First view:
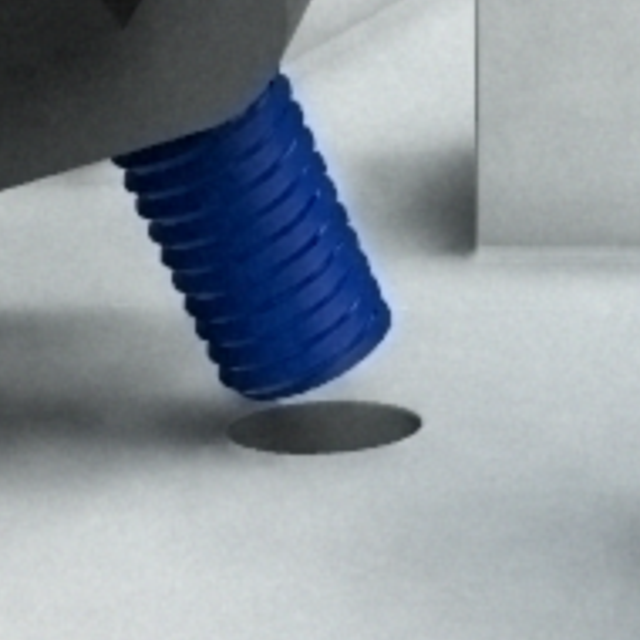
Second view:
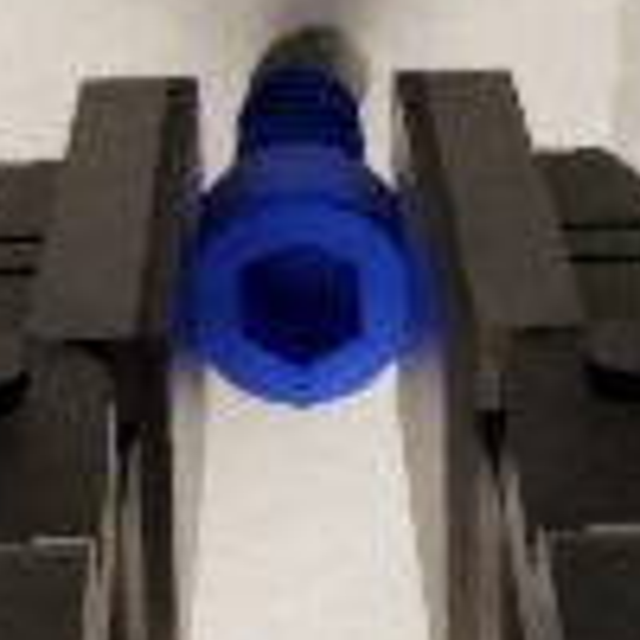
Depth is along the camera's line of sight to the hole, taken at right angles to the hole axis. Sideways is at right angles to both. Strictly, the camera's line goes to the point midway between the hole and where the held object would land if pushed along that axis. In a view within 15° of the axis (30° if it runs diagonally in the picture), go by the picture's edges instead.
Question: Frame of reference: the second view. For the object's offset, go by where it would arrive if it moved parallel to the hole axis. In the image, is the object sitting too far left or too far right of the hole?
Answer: Left
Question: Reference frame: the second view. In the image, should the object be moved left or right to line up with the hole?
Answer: Right
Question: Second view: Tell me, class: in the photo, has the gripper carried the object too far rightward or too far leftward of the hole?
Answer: It has carried it too far leftward.
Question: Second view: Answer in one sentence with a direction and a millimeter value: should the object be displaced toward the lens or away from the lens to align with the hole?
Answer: It should be displaced 1.0 mm away from the lens.
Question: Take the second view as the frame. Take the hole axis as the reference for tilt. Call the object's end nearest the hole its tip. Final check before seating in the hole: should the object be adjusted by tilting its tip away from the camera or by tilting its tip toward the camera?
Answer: It should be adjusted by tilting its tip 22.9° toward the camera.
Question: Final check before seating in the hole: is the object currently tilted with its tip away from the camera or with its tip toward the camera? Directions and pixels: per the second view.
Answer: It is tilted with its tip 22.9° away from the camera.
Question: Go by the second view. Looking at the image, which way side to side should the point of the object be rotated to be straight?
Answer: Left
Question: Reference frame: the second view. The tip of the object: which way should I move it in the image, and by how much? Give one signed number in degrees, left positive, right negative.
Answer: 9.5°
